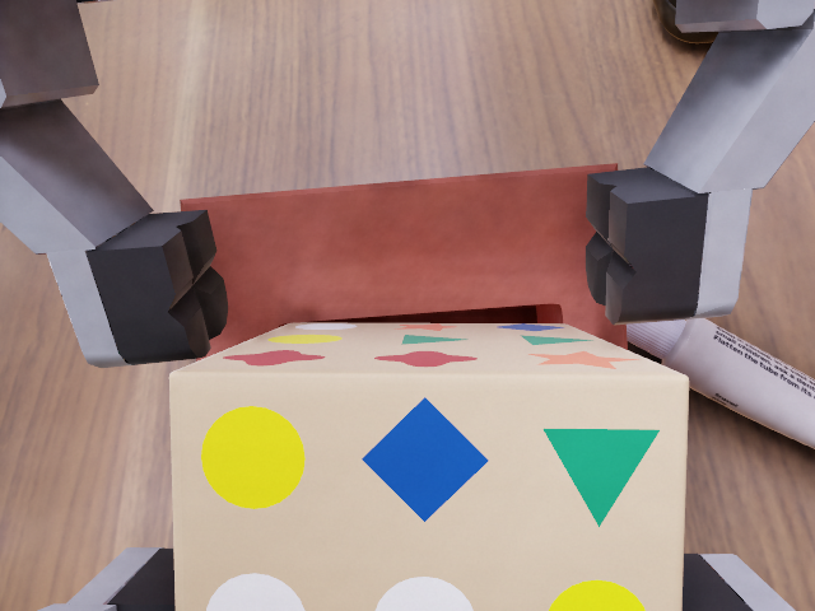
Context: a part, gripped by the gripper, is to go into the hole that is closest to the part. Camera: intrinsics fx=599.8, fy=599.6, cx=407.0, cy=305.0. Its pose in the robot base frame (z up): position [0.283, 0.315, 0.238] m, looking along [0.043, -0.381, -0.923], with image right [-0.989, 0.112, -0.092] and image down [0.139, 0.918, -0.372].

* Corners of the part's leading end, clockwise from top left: (287, 321), (568, 323), (563, 596), (291, 590)
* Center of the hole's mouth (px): (428, 453)

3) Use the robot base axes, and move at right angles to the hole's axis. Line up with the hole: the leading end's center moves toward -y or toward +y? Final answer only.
-y
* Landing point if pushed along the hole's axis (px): (426, 457)

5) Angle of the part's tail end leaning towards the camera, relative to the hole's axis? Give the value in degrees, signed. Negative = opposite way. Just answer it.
0
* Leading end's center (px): (426, 460)

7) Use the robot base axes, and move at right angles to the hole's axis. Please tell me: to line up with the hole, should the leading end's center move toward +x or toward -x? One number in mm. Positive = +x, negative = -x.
-1

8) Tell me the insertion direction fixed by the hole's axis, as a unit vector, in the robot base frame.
[0.00, -0.44, -0.90]

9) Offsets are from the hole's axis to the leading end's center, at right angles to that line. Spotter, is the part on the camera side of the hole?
No

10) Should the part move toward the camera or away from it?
toward

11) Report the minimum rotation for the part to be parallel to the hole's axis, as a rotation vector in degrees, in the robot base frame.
[0, 0, 0]

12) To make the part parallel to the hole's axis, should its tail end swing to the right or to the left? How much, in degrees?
0°
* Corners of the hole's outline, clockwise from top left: (276, 323), (562, 302), (578, 580), (302, 596)

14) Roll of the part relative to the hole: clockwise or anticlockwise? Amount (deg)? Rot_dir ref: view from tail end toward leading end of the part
Clockwise, 4°
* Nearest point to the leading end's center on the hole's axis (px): (428, 456)
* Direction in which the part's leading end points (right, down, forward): [0.04, -0.07, 1.00]
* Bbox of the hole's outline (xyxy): [276, 302, 578, 596]
